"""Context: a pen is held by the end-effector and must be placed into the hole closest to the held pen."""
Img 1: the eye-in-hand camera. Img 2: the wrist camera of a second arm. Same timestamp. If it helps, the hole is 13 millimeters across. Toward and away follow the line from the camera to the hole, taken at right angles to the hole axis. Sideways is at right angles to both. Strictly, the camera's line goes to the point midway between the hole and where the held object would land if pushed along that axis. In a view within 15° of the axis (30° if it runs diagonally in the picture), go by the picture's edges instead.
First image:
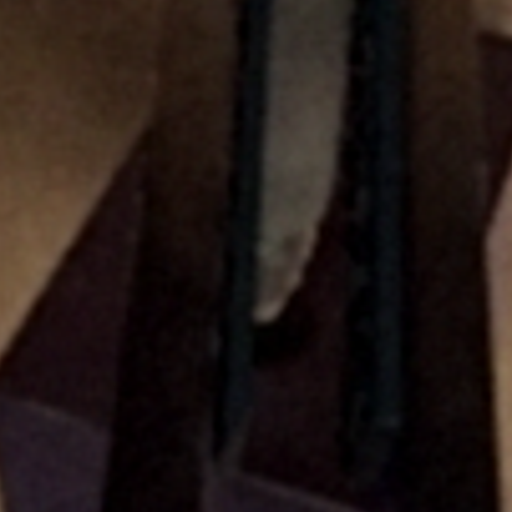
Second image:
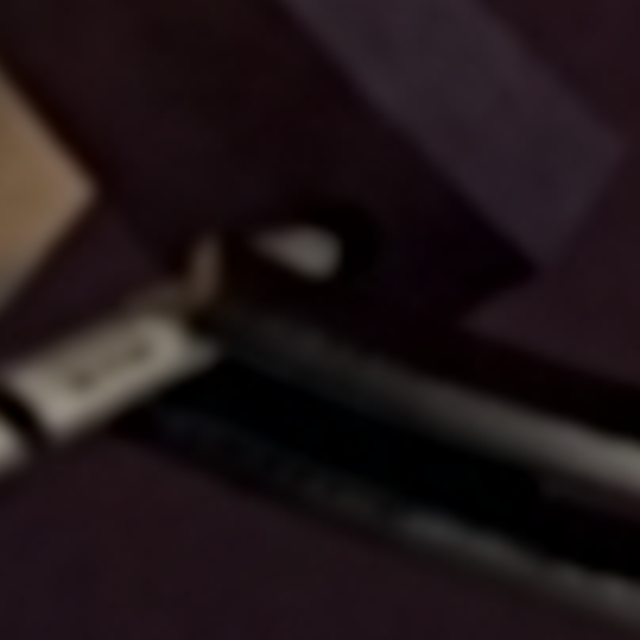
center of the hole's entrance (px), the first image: (262, 322)
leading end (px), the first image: (262, 309)
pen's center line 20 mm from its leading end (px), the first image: (278, 187)
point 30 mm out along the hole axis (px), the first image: (263, 146)
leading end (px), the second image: (327, 242)
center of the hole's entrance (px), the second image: (334, 240)
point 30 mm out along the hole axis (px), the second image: (260, 307)
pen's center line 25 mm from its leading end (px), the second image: (262, 280)
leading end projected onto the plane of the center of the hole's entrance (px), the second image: (331, 238)
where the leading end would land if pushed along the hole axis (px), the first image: (262, 319)
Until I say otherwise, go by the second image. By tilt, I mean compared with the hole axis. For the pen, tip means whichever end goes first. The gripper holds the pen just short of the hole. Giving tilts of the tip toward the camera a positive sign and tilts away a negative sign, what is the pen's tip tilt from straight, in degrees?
-4°
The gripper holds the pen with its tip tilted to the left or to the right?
The tip is tilted to the right.
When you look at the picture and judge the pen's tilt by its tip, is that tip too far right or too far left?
The tip is too far right.
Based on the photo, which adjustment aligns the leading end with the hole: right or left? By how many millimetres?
0.5 mm right
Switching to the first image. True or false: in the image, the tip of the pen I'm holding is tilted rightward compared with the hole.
False
